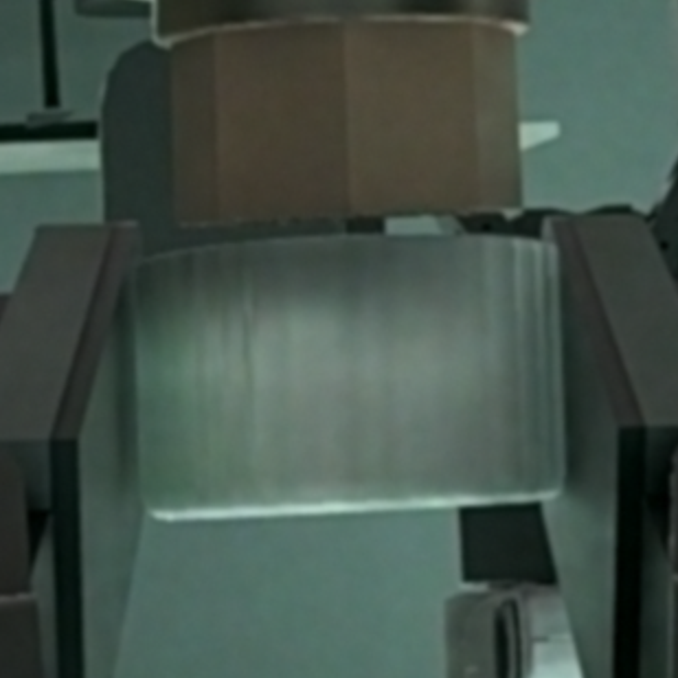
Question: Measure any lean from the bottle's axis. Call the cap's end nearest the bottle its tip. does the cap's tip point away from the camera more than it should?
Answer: yes
